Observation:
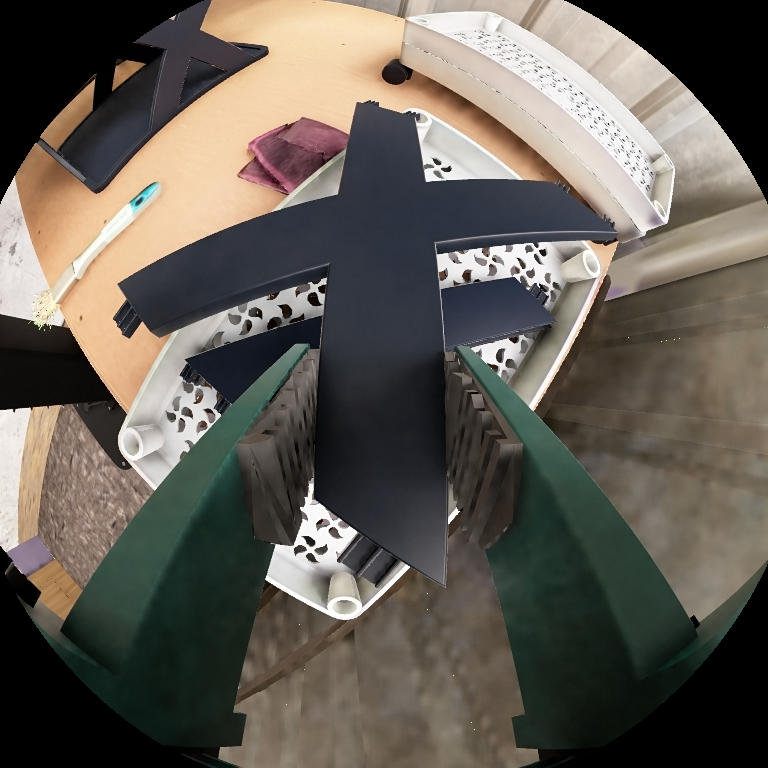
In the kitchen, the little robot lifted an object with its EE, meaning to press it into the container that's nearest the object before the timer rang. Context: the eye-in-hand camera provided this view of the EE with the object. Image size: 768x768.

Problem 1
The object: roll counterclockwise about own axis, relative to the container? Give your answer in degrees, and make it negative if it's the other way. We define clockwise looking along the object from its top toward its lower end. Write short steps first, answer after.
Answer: Across its lower end, its midline runs from (249, 172) to (572, 361)
Matched to the container, that would run from (249, 171) to (572, 362)
So it's rolled about 0°
Answer: 0

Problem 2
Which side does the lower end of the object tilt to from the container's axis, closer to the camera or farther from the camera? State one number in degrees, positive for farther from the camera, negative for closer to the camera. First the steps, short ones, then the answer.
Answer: Lower end at (382, 229)
10 mm back along its center line: (382, 209)
If it were straight, that would be at (385, 214)
The difference has a component of 5.1 px farther from the camera
At about 2.53 px/mm, that's 5.1 / 2.53 = 2.0 mm
Its top leans asin(2.0 / 10) = 12° that way, so its lower end points closer to the camera
Answer: -12

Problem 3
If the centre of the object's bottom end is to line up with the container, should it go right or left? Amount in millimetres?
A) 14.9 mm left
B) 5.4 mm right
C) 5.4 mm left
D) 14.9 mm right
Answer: D

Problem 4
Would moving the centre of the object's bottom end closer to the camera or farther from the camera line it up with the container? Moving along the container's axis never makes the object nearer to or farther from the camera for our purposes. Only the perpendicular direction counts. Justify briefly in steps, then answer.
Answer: Lower end at (382, 229), container at (383, 331)
Gap along the axis ≈ 42.1 mm
Pushed straight in, it lands at (372, 272)
Its miss has a component of 51.9 px farther from the camera
Scale that way ≈ 2.03 px/mm
Offset = 51.9 / 2.03 = 25.6 mm
Answer: Closer

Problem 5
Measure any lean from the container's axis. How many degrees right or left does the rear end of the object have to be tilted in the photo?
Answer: 10° right.

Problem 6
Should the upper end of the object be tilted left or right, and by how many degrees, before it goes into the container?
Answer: Right, 10 degrees

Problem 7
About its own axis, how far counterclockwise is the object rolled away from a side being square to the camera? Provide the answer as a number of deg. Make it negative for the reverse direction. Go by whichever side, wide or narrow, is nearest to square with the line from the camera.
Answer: -36
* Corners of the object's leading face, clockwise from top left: (112, 309), (366, 106), (613, 233), (418, 603)
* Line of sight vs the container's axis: 12 degrees
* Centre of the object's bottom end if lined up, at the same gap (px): (399, 310)
